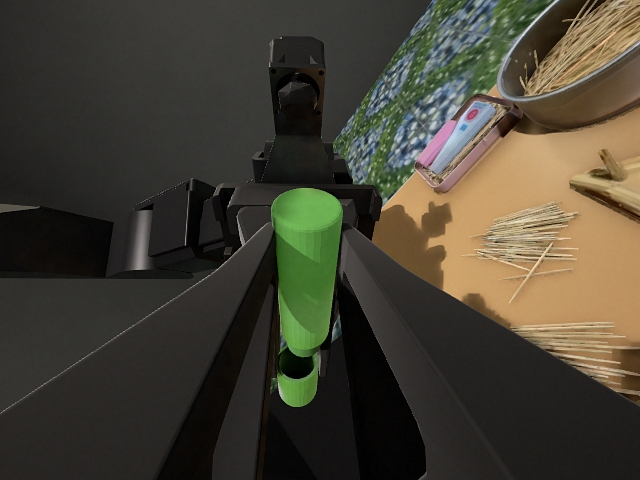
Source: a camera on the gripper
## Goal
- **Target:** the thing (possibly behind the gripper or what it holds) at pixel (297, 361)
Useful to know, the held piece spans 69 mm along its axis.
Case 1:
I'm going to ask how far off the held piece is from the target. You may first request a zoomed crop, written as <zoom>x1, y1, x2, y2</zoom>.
<zoom>180, 200, 390, 410</zoom>
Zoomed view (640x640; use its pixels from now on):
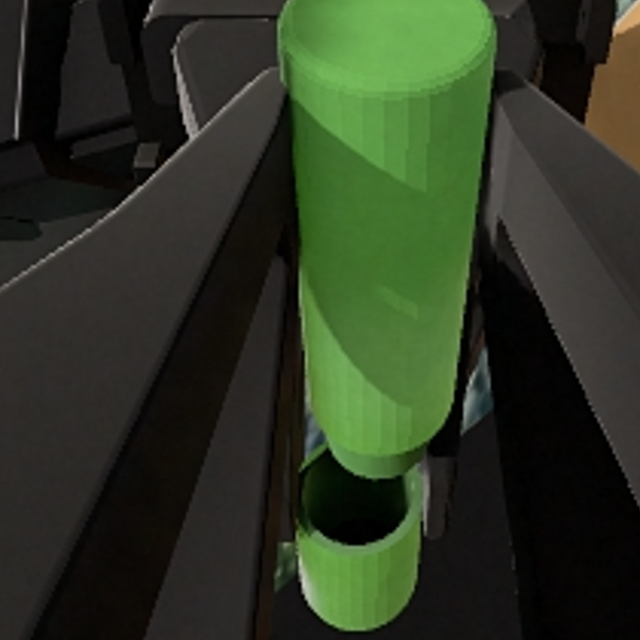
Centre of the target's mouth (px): x=357, y=490
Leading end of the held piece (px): x=380, y=427
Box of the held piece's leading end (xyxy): [326, 380, 433, 479]
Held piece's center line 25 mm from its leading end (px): x=382, y=319
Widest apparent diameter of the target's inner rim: 112 px
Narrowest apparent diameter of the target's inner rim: 103 px
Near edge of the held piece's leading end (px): x=380, y=479
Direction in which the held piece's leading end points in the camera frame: [-0.04, 0.75, 0.66]
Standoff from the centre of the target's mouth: 13.4 mm
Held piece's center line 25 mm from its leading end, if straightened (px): x=382, y=308
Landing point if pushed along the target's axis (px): x=379, y=480
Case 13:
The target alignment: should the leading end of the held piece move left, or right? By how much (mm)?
3.2 mm left
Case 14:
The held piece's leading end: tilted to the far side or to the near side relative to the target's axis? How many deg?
4° to the far side
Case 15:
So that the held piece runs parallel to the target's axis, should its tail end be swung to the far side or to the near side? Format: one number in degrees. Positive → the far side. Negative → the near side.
4
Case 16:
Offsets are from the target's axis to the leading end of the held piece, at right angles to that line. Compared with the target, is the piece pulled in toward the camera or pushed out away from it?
Pushed out
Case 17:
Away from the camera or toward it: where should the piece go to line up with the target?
Toward it
